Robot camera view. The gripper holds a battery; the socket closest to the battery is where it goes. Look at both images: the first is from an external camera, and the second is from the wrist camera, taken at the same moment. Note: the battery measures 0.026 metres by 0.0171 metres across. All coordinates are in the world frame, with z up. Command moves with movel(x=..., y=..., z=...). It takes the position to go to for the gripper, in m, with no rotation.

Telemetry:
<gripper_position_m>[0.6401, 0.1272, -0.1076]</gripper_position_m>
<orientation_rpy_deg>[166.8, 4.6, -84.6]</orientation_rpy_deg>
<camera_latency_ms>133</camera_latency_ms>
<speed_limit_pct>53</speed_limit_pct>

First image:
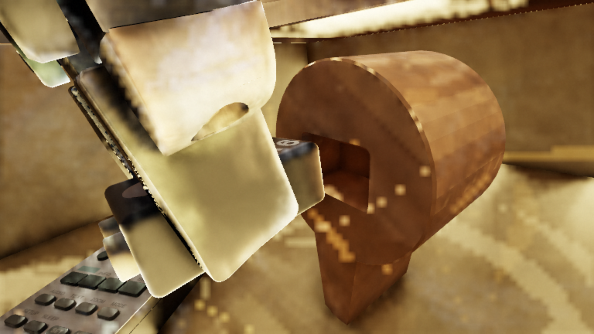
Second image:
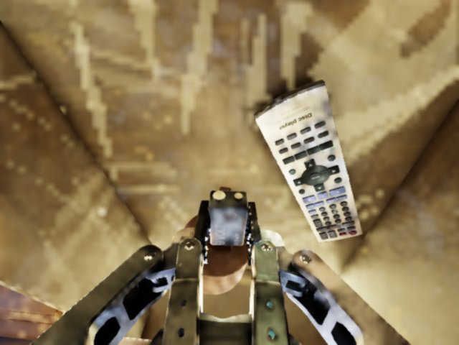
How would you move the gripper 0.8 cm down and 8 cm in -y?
movel(x=0.6401, y=0.0472, z=-0.1156)
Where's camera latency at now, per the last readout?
133 ms
